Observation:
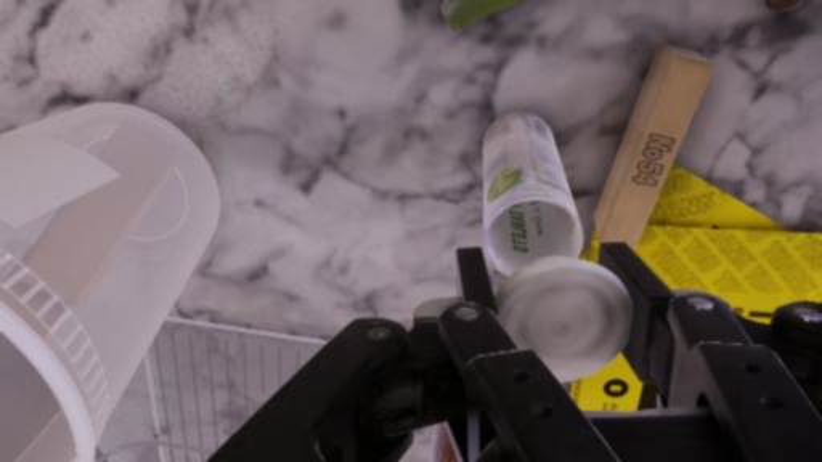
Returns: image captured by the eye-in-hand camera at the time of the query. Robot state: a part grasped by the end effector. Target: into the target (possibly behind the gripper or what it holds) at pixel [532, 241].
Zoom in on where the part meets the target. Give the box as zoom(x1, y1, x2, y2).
zoom(440, 130, 690, 380)
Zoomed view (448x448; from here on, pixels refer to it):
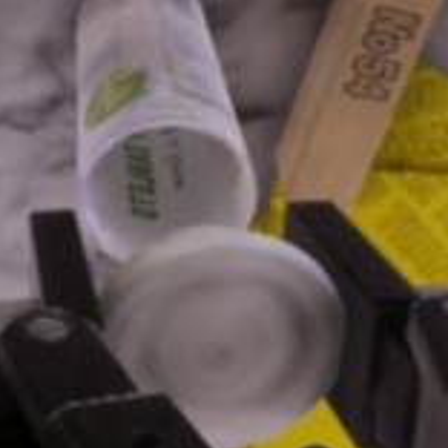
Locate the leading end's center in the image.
(199, 308)
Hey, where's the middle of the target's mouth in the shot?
(166, 199)
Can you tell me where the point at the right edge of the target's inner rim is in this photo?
(251, 186)
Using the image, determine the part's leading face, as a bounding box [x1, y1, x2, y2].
[103, 225, 296, 386]
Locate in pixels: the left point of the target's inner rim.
(84, 212)
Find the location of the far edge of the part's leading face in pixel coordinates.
(211, 384)
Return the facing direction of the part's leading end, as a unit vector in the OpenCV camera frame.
[-0.01, -0.45, 0.89]
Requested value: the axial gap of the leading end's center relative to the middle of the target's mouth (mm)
33 mm
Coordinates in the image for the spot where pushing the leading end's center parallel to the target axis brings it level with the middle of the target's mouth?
(180, 195)
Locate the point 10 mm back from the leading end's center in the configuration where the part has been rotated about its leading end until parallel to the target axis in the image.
(207, 352)
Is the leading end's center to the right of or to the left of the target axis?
right
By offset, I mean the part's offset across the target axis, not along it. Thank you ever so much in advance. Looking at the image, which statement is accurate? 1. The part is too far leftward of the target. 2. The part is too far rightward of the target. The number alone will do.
2
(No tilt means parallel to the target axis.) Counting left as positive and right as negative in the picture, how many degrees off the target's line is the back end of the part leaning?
-7°
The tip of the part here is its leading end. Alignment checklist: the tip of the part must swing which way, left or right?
right
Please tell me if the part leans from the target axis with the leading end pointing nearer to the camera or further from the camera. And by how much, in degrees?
further, 1°
